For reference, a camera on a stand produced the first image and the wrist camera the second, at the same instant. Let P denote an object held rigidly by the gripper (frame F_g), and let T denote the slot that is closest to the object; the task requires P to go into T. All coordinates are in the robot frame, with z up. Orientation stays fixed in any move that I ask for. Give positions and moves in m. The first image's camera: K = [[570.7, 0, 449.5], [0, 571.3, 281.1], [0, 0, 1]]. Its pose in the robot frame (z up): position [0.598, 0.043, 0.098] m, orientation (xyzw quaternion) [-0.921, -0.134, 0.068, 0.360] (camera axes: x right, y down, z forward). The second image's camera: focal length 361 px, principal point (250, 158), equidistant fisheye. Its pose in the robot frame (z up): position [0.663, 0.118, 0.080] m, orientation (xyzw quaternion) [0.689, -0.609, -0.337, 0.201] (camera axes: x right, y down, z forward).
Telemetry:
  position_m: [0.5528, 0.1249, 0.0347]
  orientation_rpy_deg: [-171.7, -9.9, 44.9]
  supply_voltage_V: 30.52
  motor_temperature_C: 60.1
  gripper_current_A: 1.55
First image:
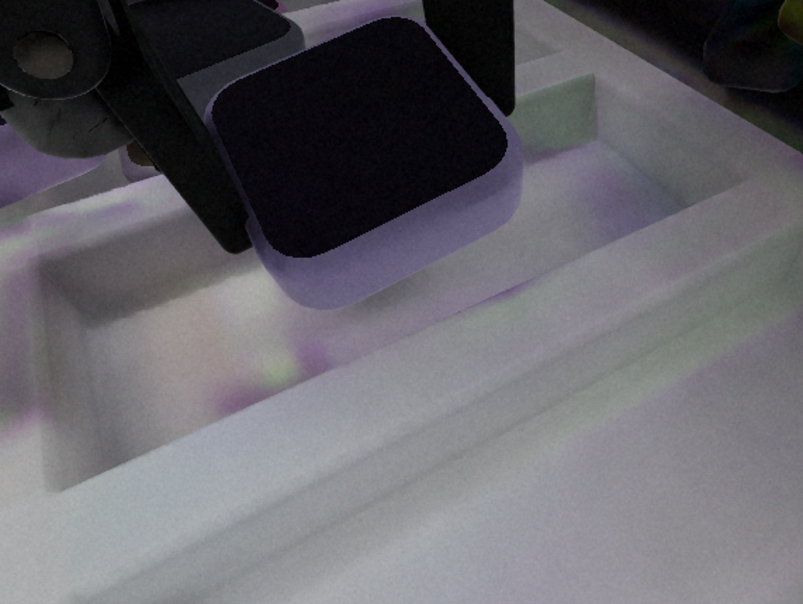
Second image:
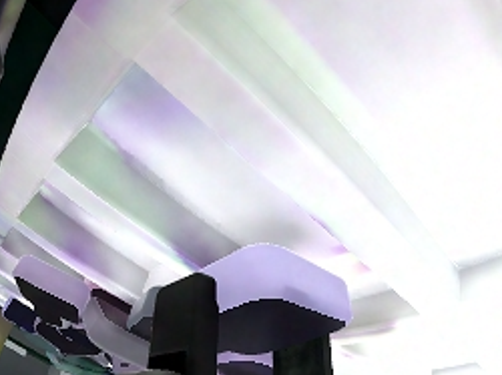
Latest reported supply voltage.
30.52 V
